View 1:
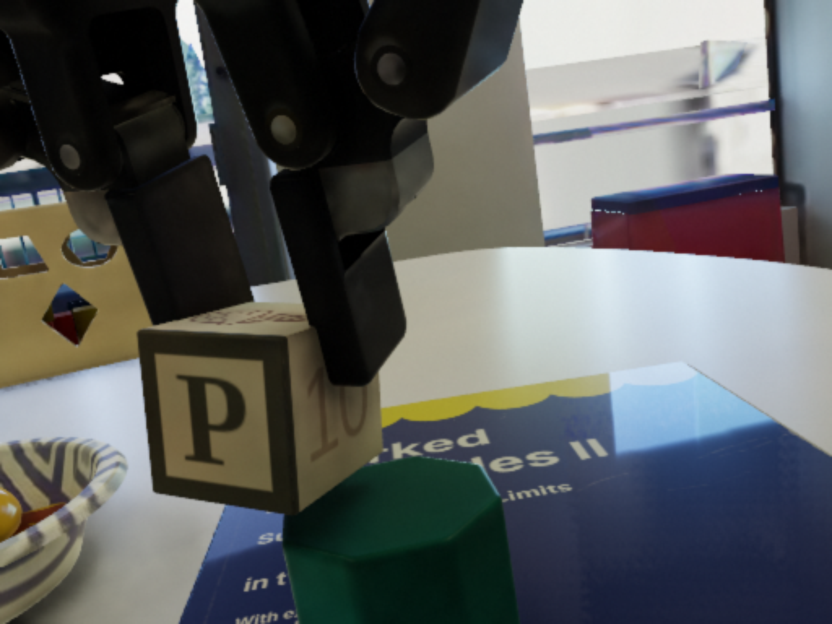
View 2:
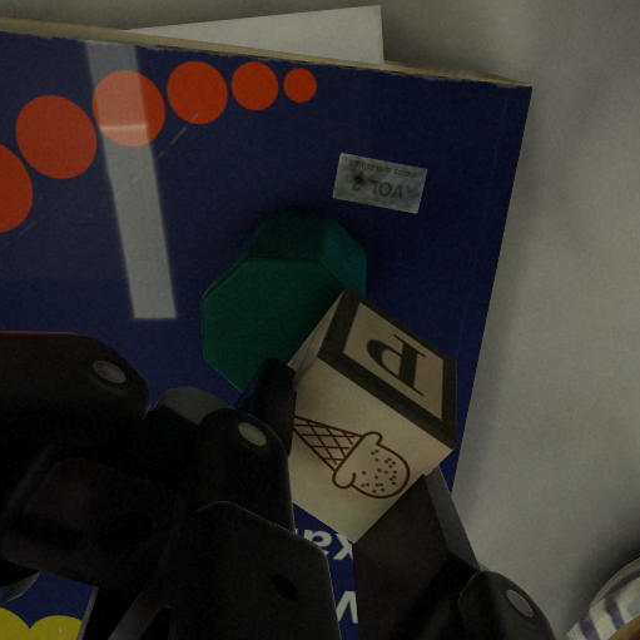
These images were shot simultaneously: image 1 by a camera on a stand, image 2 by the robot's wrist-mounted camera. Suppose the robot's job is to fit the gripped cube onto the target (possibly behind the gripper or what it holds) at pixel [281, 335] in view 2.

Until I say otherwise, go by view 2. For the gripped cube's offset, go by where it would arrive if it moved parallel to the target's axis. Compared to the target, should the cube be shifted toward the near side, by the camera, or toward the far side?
Toward the near side, 1.2 mm.
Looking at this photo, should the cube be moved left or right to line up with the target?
It should be moved left.
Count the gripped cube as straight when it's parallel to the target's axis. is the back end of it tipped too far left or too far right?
left
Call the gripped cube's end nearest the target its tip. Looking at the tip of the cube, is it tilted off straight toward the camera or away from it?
Toward
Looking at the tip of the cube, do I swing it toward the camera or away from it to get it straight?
Away
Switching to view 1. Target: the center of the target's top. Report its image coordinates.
(388, 499)
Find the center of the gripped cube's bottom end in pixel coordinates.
(274, 472)
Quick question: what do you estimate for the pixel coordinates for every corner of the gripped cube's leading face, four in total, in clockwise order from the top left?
(151, 494), (258, 437), (384, 452), (294, 517)
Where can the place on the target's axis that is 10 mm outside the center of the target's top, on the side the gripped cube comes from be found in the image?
(379, 447)
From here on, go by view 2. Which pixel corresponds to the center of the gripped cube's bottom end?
(362, 371)
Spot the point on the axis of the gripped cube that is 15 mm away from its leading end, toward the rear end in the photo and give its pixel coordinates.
(352, 410)
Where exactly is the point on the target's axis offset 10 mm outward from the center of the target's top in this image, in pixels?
(275, 355)
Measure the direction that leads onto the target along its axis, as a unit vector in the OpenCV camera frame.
[0.06, -0.30, 0.95]
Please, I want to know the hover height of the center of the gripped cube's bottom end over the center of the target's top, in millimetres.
7.8
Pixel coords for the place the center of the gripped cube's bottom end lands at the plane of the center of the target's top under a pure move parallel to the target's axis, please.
(363, 354)
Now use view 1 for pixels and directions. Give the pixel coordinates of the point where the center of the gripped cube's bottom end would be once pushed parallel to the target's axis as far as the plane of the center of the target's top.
(282, 511)
